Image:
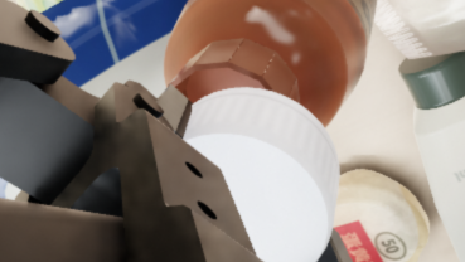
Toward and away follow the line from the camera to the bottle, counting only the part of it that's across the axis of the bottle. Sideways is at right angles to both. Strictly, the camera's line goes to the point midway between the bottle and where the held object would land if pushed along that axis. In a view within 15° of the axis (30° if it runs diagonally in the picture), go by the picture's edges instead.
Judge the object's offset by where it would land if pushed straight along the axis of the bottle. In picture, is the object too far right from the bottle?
Yes
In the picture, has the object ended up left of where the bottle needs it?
No
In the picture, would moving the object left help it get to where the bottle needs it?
Yes
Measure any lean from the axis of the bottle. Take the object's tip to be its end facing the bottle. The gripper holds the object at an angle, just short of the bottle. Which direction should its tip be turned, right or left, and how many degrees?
Right, 2 degrees
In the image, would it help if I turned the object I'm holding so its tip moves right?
Yes
